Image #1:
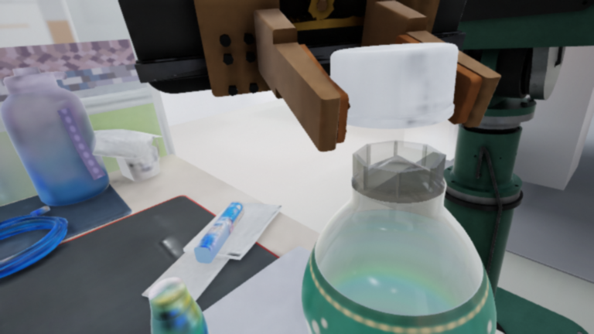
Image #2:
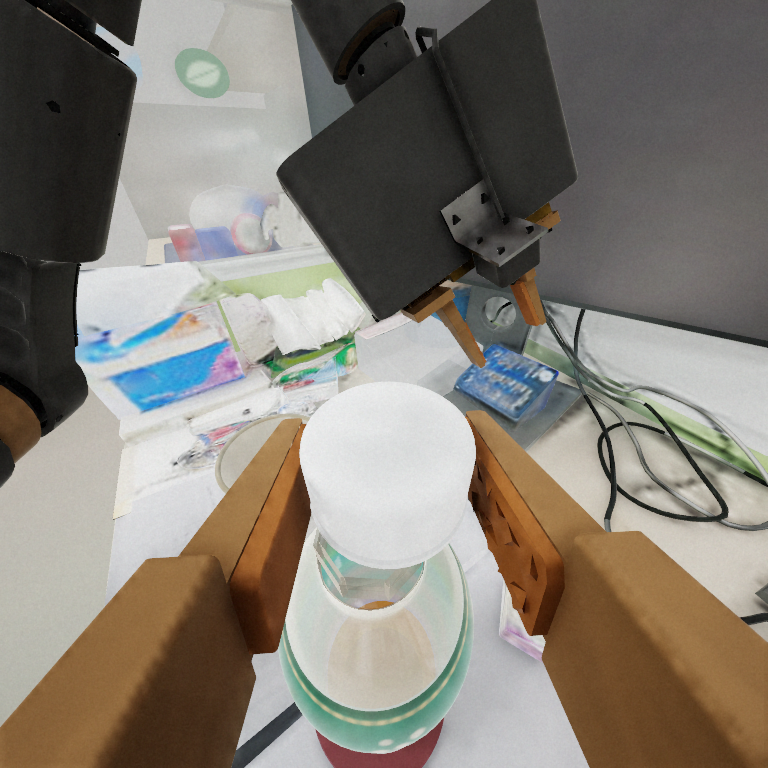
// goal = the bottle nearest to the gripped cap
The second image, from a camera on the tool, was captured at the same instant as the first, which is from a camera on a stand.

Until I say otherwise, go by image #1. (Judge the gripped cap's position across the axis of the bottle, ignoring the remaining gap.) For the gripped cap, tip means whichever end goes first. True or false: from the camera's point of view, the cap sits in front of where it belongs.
True
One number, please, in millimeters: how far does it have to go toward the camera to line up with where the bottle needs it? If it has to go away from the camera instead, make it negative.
-3 mm
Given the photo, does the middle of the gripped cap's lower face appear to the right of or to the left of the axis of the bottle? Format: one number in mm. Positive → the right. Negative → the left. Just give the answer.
-3
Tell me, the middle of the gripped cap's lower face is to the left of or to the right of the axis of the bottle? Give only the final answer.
Left
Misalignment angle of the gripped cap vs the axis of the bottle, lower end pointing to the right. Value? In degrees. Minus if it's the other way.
-1
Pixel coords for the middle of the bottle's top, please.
(397, 154)
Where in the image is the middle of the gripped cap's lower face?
(388, 112)
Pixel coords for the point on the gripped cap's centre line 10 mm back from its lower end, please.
(389, 73)
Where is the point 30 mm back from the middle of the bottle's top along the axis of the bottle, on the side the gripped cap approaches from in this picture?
(403, 40)
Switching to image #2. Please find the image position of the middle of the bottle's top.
(369, 525)
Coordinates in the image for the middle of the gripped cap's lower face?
(388, 486)
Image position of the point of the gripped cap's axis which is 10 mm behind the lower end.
(387, 454)
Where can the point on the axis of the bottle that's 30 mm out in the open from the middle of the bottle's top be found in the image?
(362, 434)
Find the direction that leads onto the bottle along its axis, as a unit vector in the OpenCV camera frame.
[0.01, 0.79, 0.62]
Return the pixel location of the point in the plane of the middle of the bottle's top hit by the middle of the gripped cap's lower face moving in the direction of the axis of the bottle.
(388, 518)
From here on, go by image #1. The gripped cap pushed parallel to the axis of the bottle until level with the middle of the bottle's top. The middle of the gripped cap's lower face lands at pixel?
(386, 158)
